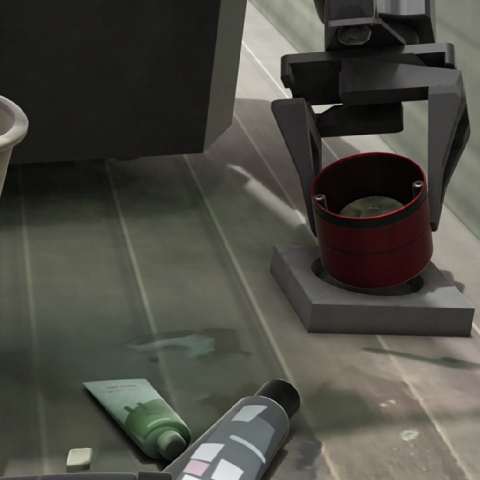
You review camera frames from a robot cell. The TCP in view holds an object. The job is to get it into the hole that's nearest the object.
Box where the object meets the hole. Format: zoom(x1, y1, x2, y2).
zoom(250, 150, 480, 380)
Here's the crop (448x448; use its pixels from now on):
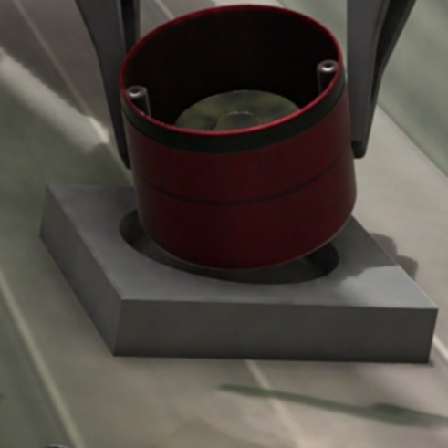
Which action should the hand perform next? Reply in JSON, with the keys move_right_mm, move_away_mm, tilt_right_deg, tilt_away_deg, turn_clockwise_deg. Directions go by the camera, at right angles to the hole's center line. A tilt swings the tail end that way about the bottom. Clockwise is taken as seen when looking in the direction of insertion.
{"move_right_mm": -3.7, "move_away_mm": 1.4, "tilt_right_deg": 13, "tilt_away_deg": 20, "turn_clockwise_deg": 0}
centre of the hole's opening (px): [228, 241]
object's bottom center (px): [247, 202]
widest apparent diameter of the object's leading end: 218 px
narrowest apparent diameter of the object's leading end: 133 px
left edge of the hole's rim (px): [119, 223]
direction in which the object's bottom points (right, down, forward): [0.16, 0.79, 0.59]
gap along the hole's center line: 13.8 mm
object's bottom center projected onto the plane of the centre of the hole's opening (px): [240, 245]
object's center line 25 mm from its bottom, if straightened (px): [260, 124]
